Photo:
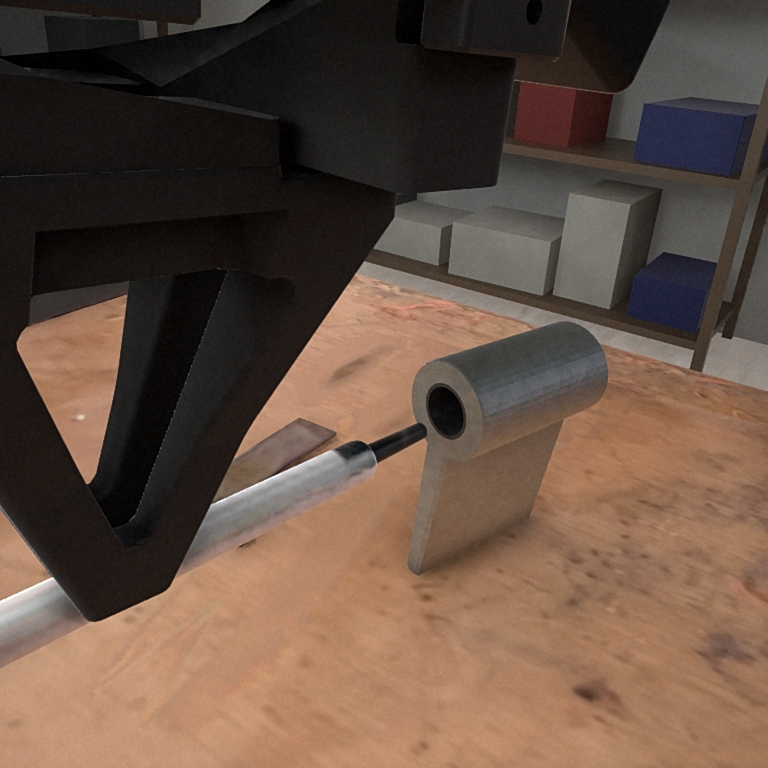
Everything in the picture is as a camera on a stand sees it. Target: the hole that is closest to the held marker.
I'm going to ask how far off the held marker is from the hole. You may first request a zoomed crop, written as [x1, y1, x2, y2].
[310, 360, 510, 560]
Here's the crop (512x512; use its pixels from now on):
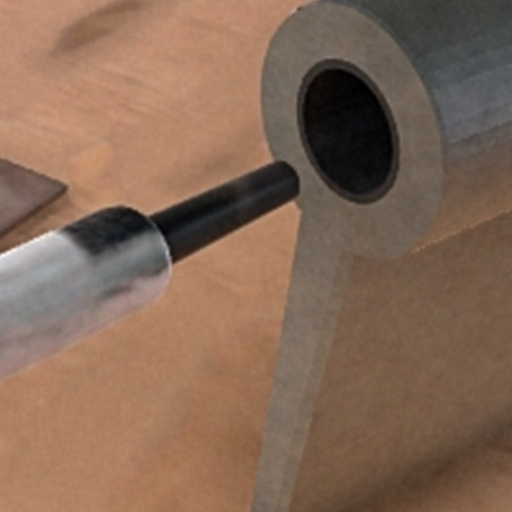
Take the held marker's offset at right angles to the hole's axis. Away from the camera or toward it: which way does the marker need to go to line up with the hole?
toward
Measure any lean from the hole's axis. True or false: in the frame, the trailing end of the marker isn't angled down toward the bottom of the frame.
False
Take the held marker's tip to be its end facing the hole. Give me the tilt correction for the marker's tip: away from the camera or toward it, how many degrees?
Toward the camera, 3°
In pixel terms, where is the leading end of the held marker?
(288, 178)
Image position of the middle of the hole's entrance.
(346, 131)
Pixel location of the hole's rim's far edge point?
(308, 146)
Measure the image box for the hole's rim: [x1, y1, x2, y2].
[302, 68, 392, 195]
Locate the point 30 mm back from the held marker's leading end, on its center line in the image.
(35, 301)
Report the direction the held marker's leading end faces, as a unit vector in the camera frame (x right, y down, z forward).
[0.72, -0.30, 0.63]
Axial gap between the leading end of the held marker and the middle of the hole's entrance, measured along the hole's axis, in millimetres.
6.8 mm
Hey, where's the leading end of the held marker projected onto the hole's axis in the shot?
(292, 151)
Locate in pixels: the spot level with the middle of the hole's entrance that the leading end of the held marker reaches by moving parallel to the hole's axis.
(343, 157)
